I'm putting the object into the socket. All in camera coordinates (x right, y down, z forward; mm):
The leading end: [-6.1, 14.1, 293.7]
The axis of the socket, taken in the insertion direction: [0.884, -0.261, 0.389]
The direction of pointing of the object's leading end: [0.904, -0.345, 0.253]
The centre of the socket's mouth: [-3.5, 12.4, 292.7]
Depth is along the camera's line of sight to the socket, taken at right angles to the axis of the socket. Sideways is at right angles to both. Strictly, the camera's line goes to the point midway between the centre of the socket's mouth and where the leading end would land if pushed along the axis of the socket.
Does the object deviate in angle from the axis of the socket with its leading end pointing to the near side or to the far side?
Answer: near side
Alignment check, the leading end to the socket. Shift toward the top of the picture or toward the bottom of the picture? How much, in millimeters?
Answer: up, 1 mm
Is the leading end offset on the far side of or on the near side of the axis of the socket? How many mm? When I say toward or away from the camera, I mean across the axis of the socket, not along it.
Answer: far side, 2 mm
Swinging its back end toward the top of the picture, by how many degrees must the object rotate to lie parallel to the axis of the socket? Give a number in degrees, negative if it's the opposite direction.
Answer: 4
